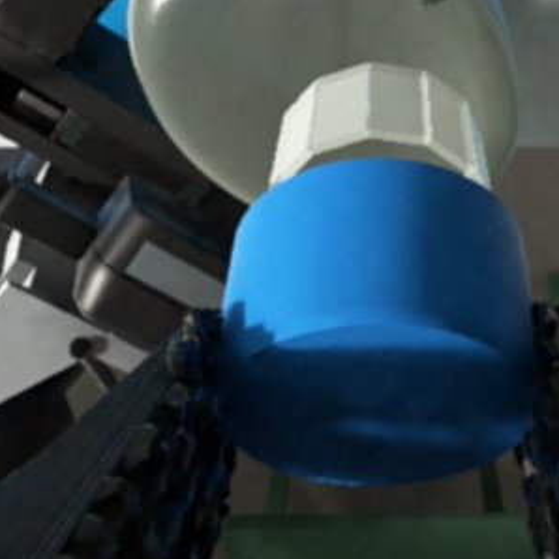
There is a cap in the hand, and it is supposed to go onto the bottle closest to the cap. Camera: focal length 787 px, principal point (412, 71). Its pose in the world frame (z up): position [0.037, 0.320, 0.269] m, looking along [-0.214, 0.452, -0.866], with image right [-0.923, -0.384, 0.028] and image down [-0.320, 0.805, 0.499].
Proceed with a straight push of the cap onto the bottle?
No. Swing the cap's rear end 10° nearer to the camera, pivoting on its leading end. Then slide it straight on.
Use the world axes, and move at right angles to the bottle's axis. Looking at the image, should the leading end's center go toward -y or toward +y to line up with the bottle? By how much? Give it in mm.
0.0 mm
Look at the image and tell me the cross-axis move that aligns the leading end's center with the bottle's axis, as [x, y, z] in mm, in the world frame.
[0.1, 0.0, 0.0]
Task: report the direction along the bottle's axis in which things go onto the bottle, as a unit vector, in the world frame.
[0.00, 0.00, -1.00]
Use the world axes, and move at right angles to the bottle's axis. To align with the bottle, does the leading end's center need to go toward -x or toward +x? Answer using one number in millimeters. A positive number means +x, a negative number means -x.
+0.1
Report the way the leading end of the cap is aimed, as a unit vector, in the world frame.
[0.06, -0.15, -0.99]
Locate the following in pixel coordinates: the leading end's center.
(379, 258)
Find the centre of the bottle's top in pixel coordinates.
(379, 225)
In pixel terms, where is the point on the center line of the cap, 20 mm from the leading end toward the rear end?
(378, 402)
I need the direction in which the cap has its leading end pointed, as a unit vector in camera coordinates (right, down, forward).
[-0.03, -0.64, 0.77]
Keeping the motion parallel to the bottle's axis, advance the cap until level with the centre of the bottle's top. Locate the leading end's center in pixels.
(380, 225)
